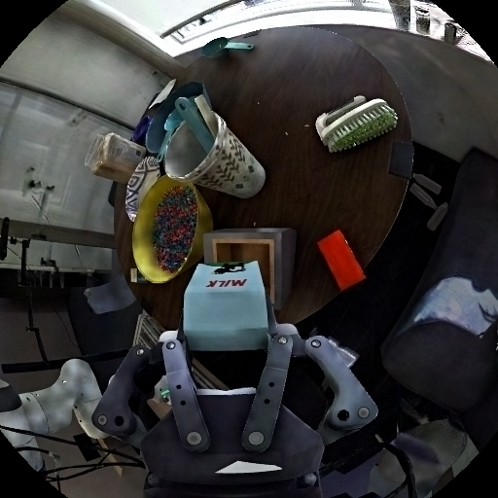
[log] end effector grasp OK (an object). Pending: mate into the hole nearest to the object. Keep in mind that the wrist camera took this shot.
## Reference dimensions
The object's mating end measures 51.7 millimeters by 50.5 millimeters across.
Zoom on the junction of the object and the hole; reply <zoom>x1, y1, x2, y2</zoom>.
<zoom>150, 220, 330, 400</zoom>
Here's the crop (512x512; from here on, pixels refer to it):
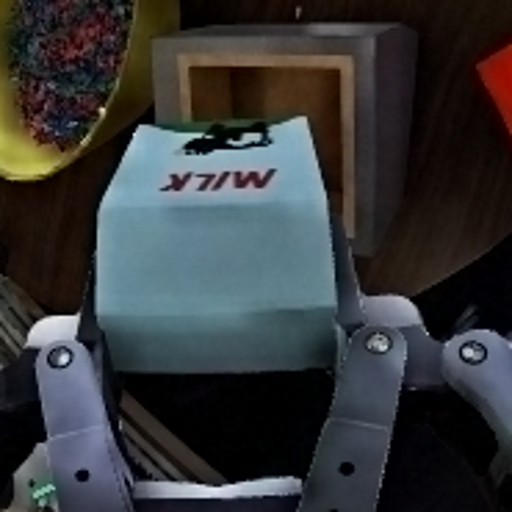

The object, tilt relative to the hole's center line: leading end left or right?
Left

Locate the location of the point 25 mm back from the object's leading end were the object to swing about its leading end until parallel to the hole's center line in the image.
[190, 223]

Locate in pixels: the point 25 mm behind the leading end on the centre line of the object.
[225, 235]

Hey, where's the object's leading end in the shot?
[228, 194]

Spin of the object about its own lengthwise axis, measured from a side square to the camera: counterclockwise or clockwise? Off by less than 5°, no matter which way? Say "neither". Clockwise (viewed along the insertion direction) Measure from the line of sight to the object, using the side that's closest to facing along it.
Counterclockwise

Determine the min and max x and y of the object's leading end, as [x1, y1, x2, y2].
[138, 115, 310, 263]

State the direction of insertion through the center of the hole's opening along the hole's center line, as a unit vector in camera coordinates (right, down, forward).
[0.35, -0.16, 0.92]

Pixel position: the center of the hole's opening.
[264, 145]

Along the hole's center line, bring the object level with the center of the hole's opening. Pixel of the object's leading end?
[263, 168]

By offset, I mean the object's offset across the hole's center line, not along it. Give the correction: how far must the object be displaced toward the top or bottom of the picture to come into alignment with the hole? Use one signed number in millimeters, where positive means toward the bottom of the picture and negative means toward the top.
-9 mm

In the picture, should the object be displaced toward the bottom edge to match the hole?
No

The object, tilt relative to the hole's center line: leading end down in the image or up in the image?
Up

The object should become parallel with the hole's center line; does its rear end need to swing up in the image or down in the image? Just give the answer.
Up
